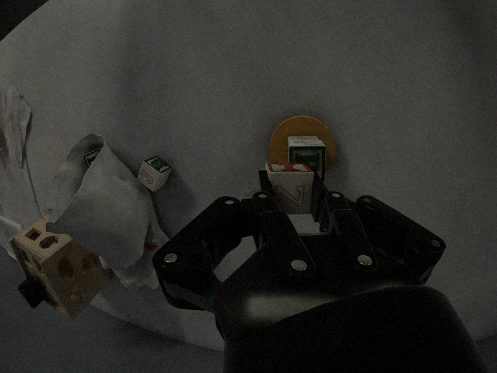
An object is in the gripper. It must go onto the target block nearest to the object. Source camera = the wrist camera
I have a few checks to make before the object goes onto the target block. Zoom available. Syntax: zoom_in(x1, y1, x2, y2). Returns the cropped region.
zoom_in(230, 110, 350, 230)
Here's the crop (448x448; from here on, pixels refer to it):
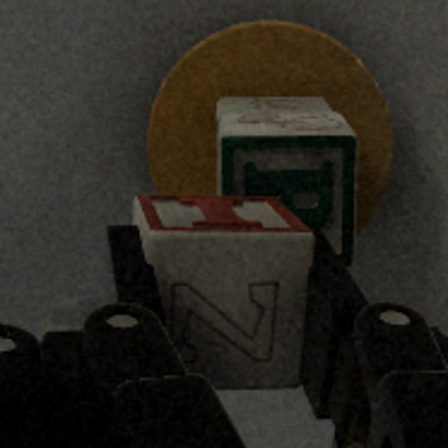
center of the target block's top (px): [288, 202]
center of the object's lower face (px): [202, 265]
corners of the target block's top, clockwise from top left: [217, 133], [358, 132], [355, 269], [220, 269]
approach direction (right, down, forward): [0.18, -0.34, 0.92]
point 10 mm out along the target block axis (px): [291, 214]
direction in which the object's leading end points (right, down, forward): [-0.01, -0.31, 0.95]
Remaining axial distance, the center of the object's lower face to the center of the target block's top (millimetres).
Hard to tell when looking along the axis: roughly 0 to 13 mm. A look from the side would settle it.
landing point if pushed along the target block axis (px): [204, 251]
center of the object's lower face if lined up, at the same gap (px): [291, 214]
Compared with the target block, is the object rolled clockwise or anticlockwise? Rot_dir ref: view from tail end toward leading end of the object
clockwise
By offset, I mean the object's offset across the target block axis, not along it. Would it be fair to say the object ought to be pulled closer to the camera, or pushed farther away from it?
pulled
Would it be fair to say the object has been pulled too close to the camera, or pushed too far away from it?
pushed
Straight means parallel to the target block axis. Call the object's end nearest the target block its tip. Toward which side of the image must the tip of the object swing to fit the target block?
Right
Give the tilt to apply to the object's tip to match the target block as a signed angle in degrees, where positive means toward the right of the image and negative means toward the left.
+11°
